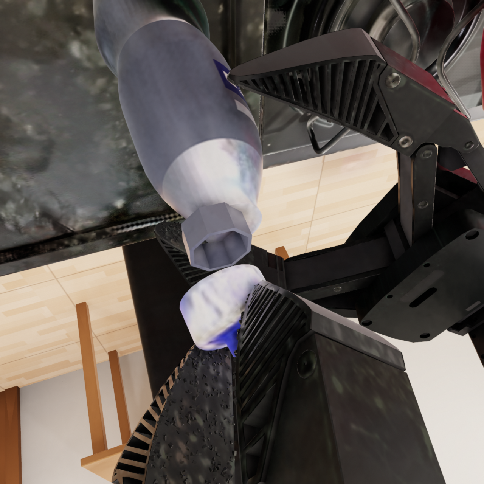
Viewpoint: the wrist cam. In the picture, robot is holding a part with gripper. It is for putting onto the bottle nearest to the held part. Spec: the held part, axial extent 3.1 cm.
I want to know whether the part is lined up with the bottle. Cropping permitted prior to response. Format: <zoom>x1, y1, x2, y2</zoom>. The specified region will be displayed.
<zoom>120, 190, 290, 360</zoom>
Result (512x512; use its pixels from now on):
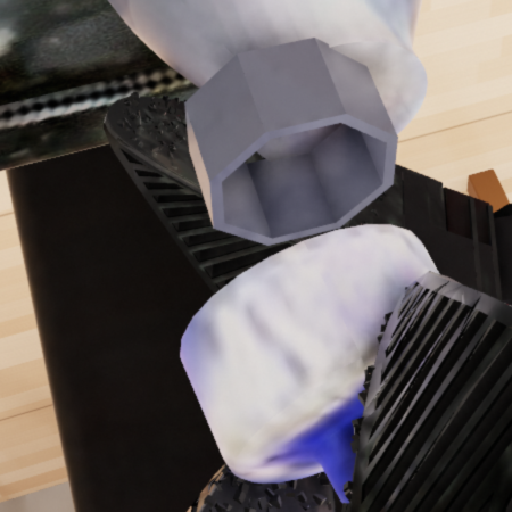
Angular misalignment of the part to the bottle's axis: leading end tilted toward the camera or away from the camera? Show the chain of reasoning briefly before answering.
If it were straight, the part would be seen about 61° from end-on
It's seen about 67° from end-on
Its tail end leans 67 - 61 = 6° away from the camera, so its leading end points toward the camera
Answer: toward
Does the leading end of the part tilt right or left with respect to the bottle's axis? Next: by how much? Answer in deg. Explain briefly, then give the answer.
Leading end at (302, 300)
10 mm back along its center line: (339, 376)
If it were straight, that would be at (329, 376)
The difference has a component of 9.9 px right
At about 9.21 px/mm, that's 9.9 / 9.21 = 1.1 mm
Its tail end leans asin(1.1 / 10) = 6° that way, so its leading end points left
Answer: 6° left
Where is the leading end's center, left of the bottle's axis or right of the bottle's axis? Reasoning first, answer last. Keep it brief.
Leading end at (302, 300), bottle at (305, 183)
Gap along the axis ≈ 14.8 mm
Pushed straight on, it lands at (266, 198)
Its miss has a component of 41.7 px left
Scale that way ≈ 8.39 px/mm
Offset = 41.7 / 8.39 = 5.0 mm
Answer: left
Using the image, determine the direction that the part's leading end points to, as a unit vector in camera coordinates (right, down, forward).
[-0.43, -0.78, 0.46]
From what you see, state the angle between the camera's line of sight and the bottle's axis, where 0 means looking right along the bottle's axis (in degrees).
56
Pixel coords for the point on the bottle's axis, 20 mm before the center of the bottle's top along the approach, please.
(358, 322)
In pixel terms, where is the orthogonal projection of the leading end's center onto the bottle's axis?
(343, 284)
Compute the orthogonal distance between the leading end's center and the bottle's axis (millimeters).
5.0
